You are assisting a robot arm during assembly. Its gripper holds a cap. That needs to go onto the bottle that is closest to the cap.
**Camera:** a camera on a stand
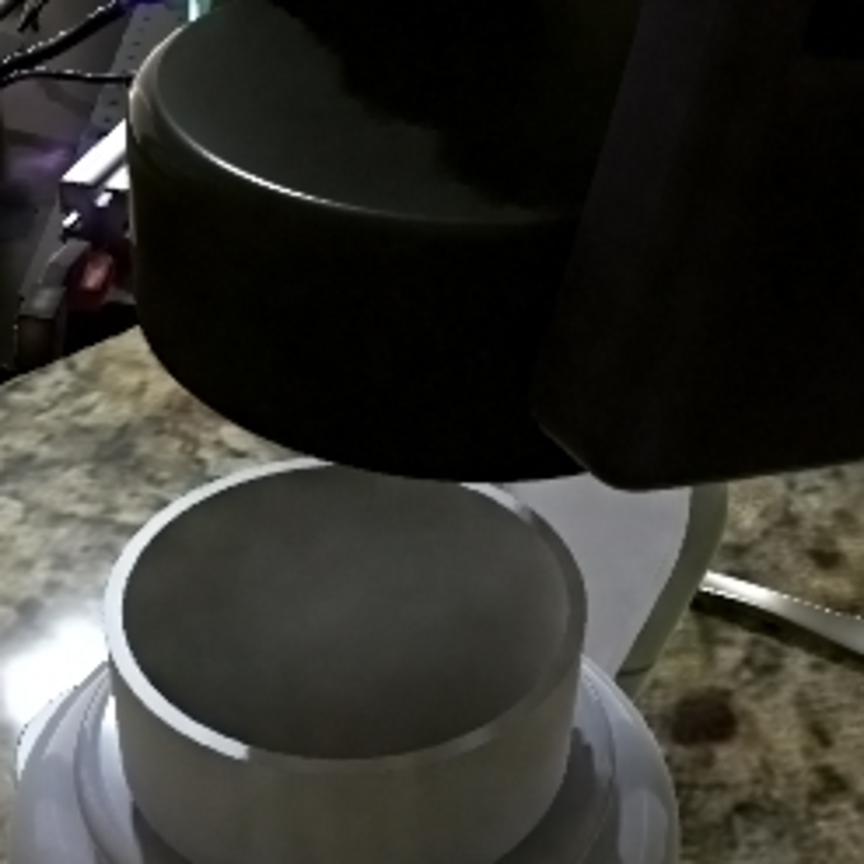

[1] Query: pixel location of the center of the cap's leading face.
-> [464, 287]
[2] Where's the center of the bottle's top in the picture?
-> [343, 597]
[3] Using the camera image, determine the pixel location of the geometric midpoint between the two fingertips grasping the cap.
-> [486, 270]
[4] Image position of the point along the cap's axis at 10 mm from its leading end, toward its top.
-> [473, 139]
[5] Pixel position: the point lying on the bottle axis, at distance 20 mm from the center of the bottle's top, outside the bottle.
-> [343, 352]
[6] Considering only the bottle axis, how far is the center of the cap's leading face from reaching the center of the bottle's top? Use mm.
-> 21.8 mm
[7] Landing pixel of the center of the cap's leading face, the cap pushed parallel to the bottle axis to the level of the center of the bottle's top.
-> [453, 555]
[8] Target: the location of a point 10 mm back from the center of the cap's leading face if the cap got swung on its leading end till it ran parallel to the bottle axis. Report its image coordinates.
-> [468, 140]
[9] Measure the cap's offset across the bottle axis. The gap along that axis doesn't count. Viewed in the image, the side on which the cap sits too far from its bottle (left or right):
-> Right
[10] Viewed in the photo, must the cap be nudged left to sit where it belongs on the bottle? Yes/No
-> Yes
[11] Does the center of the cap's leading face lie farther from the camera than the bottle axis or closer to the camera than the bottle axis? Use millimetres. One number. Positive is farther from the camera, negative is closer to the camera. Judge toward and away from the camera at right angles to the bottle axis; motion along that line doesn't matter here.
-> 4.5
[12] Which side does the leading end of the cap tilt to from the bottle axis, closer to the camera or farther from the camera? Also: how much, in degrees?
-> closer, 1 degree
